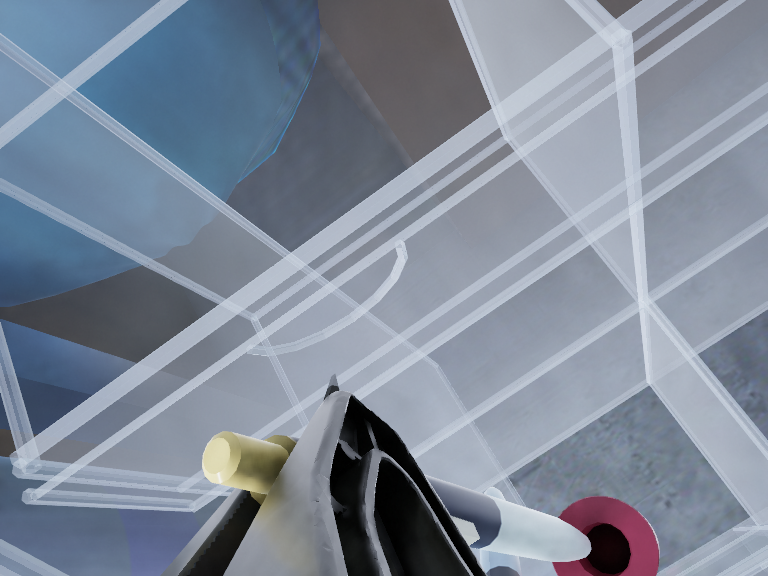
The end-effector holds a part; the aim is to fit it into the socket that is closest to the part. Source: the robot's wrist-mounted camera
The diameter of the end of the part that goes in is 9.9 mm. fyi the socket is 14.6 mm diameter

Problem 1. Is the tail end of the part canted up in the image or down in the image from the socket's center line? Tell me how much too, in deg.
5 degrees up

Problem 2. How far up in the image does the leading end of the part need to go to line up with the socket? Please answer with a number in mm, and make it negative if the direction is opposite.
-0.6

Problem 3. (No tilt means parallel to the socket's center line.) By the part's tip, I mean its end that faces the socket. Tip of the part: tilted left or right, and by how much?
Right by 11°

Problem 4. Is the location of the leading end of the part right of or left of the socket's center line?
Left

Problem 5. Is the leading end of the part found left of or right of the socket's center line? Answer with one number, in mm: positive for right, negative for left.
-4.2
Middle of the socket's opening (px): (602, 550)
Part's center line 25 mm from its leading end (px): (556, 540)
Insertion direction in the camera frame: [0.35, 0.31, 0.89]
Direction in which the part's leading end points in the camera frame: [0.52, 0.36, 0.78]

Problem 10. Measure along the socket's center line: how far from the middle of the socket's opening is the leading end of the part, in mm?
Hard to tell when looking along the axis: roughly 0 to 5 mm. A look from the side would settle it.
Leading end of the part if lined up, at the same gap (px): (602, 550)
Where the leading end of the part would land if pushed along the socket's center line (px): (586, 547)
